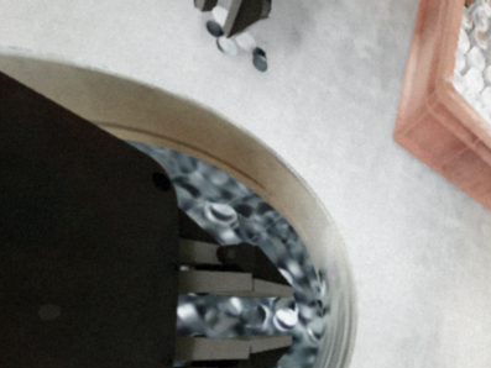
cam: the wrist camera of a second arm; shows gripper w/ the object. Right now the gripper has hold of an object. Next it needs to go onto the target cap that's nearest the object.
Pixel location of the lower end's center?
[223, 18]
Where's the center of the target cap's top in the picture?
[226, 45]
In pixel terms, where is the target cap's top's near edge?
[226, 53]
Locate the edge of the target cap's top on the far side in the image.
[227, 37]
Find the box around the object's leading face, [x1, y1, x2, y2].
[212, 7, 234, 28]
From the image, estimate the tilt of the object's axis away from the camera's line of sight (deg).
50°
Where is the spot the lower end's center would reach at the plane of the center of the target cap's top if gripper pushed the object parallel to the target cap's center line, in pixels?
[222, 37]
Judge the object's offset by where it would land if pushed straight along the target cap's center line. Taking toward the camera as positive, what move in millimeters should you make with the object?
5.9 mm
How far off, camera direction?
5.9 mm too far from the camera.
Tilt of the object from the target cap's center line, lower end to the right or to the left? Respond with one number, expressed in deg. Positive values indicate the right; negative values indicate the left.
-3
